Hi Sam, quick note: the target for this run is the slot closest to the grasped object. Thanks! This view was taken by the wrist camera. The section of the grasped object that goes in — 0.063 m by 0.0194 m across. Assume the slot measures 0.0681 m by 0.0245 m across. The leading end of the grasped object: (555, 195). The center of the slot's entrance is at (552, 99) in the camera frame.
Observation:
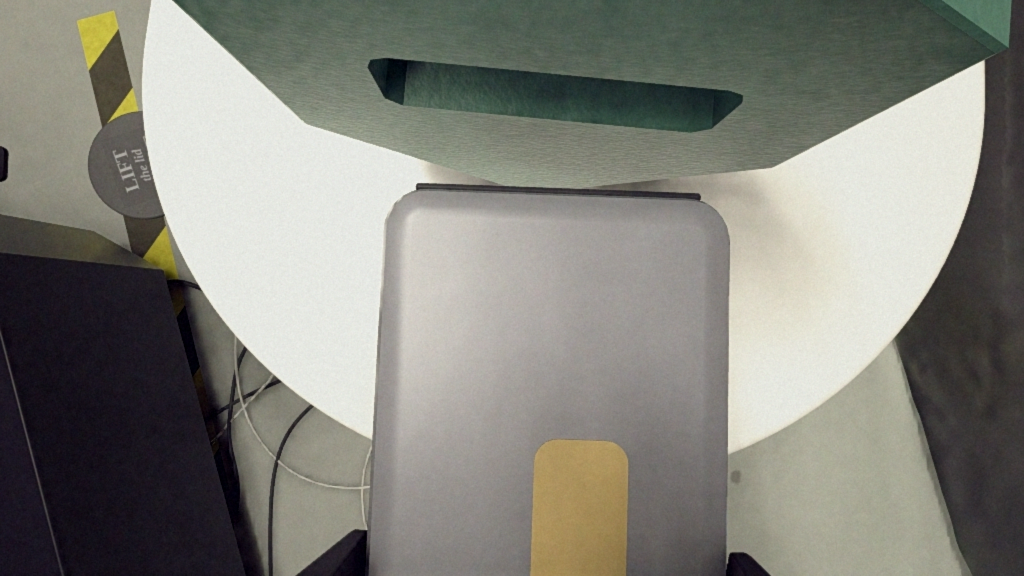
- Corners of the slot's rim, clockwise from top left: (360, 55), (754, 92), (705, 134), (387, 104)
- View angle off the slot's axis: 70.2 deg
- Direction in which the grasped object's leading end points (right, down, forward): [0.04, -1.00, 0.07]
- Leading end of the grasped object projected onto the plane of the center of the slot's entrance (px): (563, 101)
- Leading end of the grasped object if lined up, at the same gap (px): (543, 194)

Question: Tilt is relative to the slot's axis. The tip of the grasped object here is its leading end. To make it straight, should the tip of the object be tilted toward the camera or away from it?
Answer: The tip should be tilted 2.1° toward the camera.

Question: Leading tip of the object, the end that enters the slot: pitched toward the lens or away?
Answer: Away

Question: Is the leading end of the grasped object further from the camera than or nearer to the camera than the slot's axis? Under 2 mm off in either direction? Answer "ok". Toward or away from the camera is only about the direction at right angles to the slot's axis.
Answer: ok

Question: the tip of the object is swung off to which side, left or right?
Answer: left

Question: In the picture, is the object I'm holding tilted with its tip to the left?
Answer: Yes

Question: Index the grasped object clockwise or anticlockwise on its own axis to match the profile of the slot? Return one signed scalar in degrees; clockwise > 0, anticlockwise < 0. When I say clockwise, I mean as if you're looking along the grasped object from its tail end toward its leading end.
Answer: +0.7

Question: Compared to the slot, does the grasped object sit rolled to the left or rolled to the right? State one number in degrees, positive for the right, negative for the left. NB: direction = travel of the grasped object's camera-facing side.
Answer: -0.7
